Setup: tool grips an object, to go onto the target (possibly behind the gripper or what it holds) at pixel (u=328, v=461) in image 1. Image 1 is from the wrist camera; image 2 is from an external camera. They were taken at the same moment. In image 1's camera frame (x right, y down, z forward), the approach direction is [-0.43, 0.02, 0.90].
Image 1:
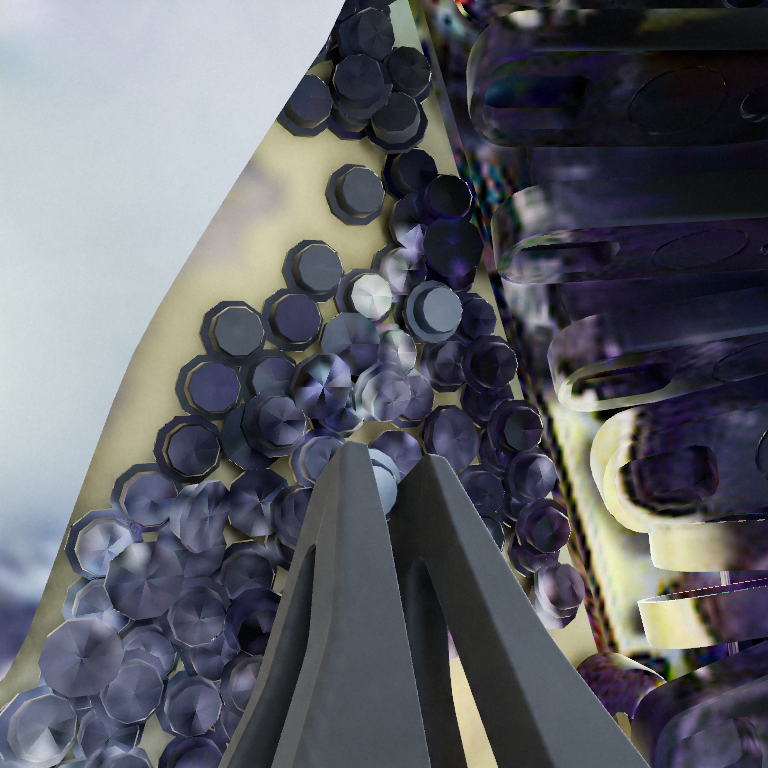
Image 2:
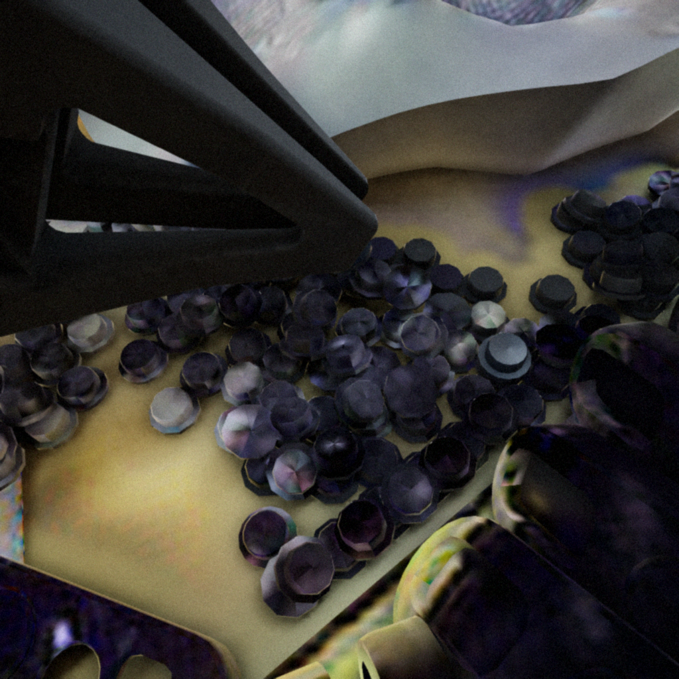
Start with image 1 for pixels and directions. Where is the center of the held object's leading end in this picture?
(360, 485)
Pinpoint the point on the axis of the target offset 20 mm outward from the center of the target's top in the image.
(370, 470)
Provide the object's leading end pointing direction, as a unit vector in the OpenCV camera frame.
[-0.32, -0.14, 0.94]
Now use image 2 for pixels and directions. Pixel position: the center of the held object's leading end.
(344, 252)
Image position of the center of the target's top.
(358, 321)
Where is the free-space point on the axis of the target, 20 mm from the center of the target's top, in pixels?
(357, 273)
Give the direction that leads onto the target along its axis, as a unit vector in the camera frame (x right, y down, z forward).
[0.05, 0.53, 0.85]
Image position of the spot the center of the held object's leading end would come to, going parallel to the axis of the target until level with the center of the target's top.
(347, 312)
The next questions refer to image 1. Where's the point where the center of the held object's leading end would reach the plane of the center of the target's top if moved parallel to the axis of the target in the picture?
(310, 472)
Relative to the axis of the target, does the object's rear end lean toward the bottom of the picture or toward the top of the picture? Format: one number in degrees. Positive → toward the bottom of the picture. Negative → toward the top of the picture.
11
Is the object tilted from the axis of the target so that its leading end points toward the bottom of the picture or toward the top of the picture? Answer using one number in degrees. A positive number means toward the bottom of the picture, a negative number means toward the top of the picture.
-11
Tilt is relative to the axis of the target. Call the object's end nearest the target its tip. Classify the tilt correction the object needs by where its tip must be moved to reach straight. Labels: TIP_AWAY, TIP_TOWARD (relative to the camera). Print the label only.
TIP_TOWARD
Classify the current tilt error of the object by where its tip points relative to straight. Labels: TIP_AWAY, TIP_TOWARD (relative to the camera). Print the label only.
TIP_AWAY
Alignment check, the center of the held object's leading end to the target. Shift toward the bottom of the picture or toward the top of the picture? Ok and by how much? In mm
2.8 mm up
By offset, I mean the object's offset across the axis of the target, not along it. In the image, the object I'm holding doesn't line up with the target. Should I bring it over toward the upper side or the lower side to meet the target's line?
upper
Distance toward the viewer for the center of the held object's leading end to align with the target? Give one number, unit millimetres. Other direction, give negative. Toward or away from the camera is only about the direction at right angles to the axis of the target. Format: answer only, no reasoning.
-3.2
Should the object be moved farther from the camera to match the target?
Yes
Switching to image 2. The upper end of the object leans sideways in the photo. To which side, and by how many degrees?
Left, 11°
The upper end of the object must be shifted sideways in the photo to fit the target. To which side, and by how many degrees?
Right, 11°
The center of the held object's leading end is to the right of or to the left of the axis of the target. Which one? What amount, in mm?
2.9 mm left
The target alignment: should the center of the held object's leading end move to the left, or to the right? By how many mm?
2.9 mm right
